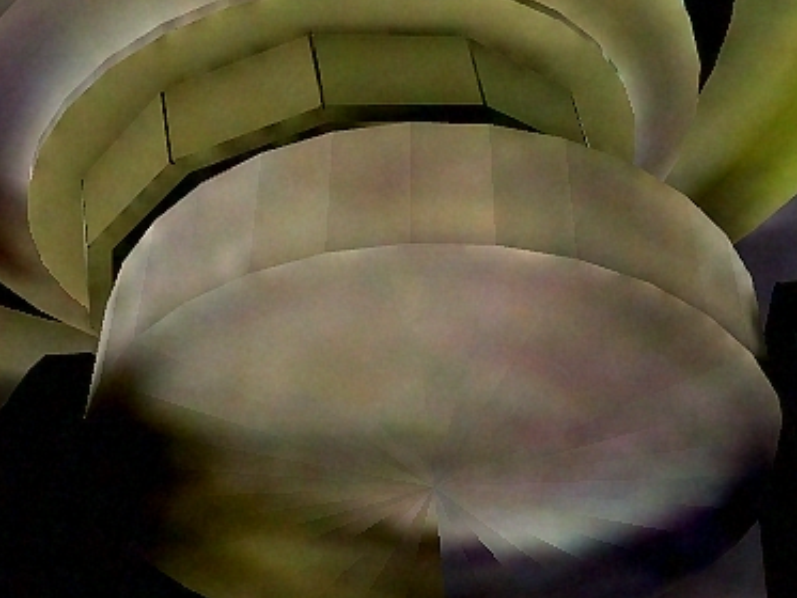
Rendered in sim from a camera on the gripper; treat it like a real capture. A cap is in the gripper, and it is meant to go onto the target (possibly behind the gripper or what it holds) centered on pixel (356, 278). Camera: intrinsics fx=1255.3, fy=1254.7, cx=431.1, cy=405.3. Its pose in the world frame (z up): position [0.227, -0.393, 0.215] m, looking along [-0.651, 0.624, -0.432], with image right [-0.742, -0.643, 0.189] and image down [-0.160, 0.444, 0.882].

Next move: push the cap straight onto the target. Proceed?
No. Swing the cap's tail end 9 degrees right and 12 degrees away from the camera, pivoting on its leading end. Move the cap 3.5 mm left. Then push it straight on.

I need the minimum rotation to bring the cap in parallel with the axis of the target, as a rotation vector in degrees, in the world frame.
[-2, -15, 0]

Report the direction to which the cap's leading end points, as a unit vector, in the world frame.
[-0.26, 0.03, -0.96]

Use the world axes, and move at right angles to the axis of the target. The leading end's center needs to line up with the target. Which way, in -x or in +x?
+x

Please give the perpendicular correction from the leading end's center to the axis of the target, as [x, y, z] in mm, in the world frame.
[2.6, 2.4, 0.0]
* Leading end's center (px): (433, 374)
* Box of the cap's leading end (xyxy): [105, 121, 758, 541]
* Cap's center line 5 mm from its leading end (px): (433, 439)
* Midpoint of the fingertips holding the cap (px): (431, 376)
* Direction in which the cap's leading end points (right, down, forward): [-0.01, -0.80, 0.61]
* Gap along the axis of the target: 7.9 mm
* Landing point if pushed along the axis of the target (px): (409, 268)
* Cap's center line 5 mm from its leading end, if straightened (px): (448, 446)
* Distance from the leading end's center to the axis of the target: 3.5 mm
